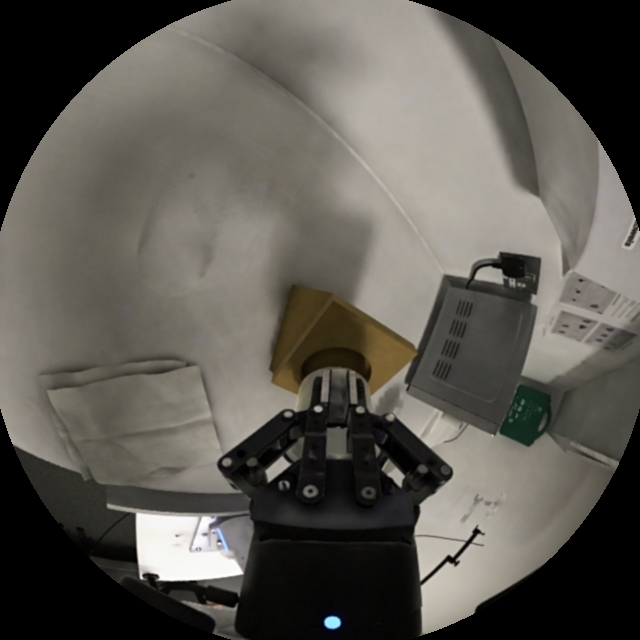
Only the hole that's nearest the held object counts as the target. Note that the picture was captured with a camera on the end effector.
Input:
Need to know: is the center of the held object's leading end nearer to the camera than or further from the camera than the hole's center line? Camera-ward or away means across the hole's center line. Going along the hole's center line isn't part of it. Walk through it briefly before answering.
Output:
Leading end at (334, 392), hole at (335, 375)
Gap along the axis ≈ 9.8 mm
Pushed straight in, it lands at (334, 386)
Its miss has a component of 10.9 px further from the camera
Scale that way ≈ 0.6 px/mm
Offset = 10.9 / 0.6 = 18.2 mm
=> Further
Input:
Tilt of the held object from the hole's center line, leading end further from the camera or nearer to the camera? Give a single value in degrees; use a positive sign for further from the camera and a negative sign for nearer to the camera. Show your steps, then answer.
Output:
Leading end at (334, 392)
50 mm back along its center line: (333, 427)
If it were straight, that would be at (335, 429)
The difference has a component of 2.3 px nearer to the camera
At about 0.52 px/mm, that's 2.3 / 0.52 = 4.4 mm
Its rear end leans asin(4.4 / 50) = 5° that way, so its leading end points further from the camera
=> 5
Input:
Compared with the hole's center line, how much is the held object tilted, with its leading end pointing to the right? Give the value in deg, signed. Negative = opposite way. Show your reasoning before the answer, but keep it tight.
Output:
Leading end at (334, 392)
50 mm back along its center line: (333, 427)
If it were straight, that would be at (335, 429)
The difference has a component of 2.2 px to the left
At about 1.02 px/mm, that's 2.2 / 1.02 = 2.2 mm
Its rear end leans asin(2.2 / 50) = 3° that way, so its leading end points to the right
=> 3
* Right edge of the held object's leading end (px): (368, 391)
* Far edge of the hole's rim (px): (336, 397)
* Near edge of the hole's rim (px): (334, 347)
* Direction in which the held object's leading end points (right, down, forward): [0.07, -0.44, 0.89]
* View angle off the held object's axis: 44 degrees
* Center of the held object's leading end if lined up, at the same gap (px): (336, 381)
